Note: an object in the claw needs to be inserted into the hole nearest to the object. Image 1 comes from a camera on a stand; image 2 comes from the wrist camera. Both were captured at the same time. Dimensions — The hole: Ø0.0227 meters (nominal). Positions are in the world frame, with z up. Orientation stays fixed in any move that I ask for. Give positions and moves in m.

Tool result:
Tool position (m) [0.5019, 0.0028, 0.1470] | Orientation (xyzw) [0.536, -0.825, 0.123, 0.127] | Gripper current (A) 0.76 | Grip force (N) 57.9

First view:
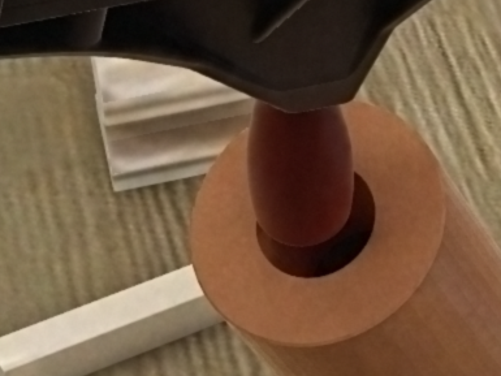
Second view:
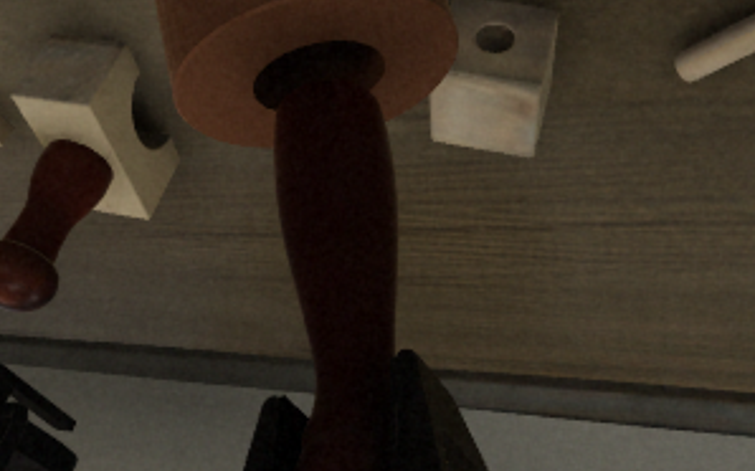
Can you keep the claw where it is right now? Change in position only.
[0.0000, 0.0000, 0.0000]
